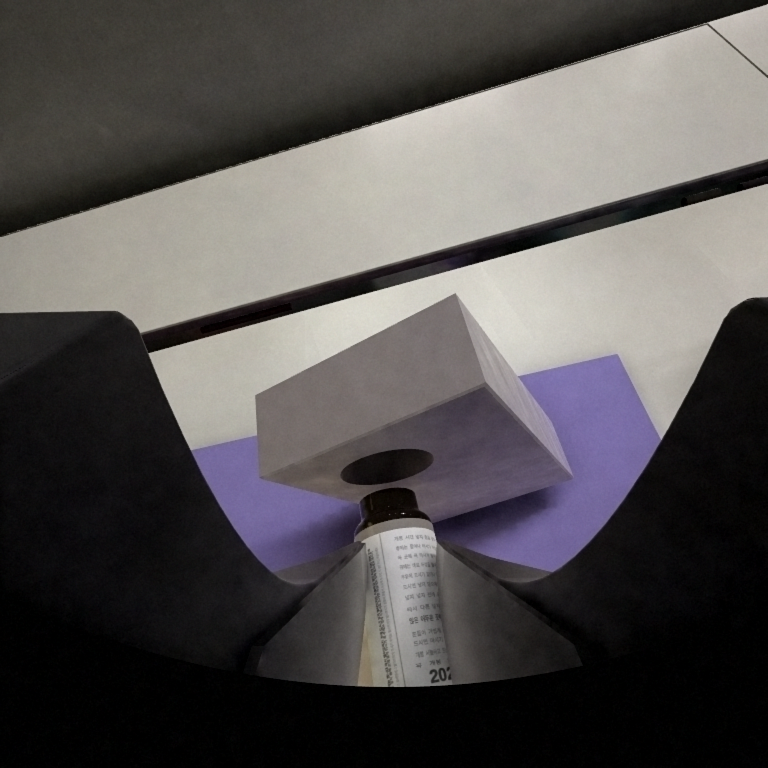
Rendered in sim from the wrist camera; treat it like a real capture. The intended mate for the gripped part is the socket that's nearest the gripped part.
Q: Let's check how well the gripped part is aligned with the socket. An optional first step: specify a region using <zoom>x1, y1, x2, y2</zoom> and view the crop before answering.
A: <zoom>250, 428, 590, 768</zoom>
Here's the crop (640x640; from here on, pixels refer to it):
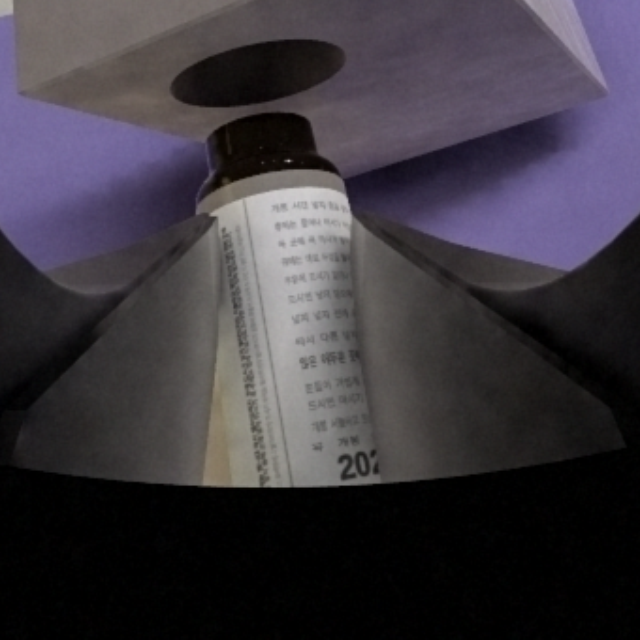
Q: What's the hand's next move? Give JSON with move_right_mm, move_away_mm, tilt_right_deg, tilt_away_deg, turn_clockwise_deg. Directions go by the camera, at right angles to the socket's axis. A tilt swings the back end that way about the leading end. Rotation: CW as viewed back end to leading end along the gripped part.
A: {"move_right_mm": 1.9, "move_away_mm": -11.5, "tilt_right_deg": 0, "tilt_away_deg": 7, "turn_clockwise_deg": 0}
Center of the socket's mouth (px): (258, 75)
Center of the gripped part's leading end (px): (258, 136)
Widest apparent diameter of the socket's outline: 179 px
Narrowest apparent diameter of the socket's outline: 59 px
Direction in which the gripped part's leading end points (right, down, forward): [-0.17, -0.78, 0.60]
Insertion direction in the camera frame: [-0.18, -0.85, 0.49]
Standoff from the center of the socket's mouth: 0.6 cm
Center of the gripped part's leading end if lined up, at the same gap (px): (266, 114)
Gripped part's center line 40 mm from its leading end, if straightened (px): (309, 404)
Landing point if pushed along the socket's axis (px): (251, 99)
